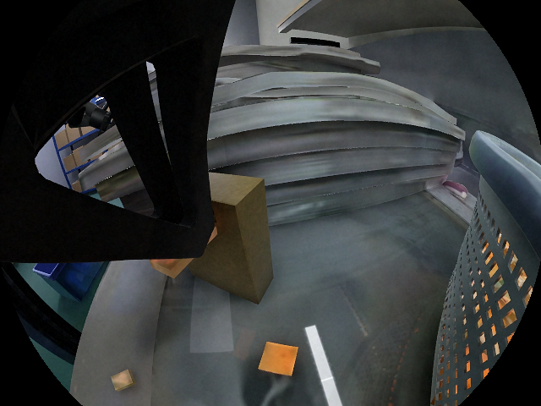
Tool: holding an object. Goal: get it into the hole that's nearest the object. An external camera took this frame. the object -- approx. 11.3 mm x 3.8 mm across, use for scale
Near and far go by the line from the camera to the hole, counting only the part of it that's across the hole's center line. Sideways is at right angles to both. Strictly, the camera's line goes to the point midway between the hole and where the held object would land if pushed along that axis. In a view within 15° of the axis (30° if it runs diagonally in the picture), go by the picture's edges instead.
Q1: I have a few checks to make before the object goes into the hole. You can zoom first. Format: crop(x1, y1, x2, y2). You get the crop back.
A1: crop(160, 180, 270, 290)
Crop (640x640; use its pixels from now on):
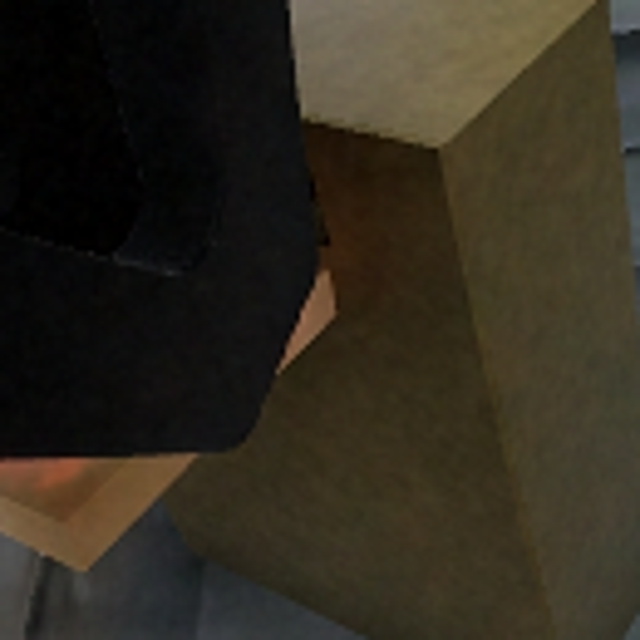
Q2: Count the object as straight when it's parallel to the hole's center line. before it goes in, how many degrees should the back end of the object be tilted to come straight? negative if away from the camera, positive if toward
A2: -10.6°
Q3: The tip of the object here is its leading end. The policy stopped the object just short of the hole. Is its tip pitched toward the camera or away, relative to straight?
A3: Its tip is pitched away from the camera.
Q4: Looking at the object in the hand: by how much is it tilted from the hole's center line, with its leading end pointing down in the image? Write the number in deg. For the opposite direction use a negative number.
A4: 2.2
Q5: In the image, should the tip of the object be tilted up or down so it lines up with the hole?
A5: up
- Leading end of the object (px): [268, 278]
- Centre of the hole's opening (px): [241, 184]
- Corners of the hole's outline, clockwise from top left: [158, 122], [307, 159], [332, 249], [186, 205]
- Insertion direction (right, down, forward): [0.41, -0.51, 0.76]
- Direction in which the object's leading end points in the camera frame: [0.31, -0.39, 0.87]
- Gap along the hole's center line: 2.2 mm
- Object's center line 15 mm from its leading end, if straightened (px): [134, 410]
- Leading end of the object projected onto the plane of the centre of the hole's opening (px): [287, 261]
